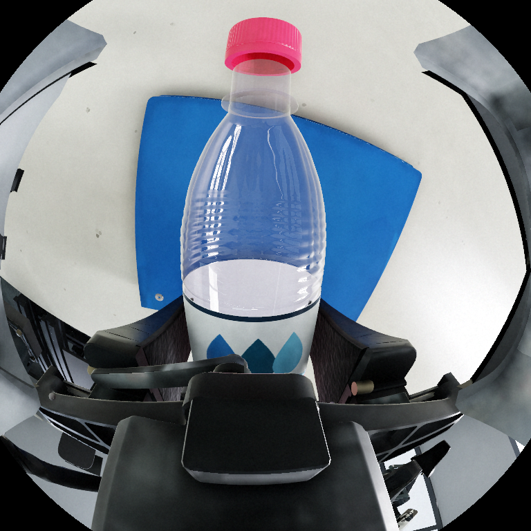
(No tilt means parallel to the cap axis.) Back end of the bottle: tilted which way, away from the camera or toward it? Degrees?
Toward the camera, 11°

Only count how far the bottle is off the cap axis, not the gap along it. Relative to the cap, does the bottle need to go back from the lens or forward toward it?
Forward toward the lens, 4.8 mm.
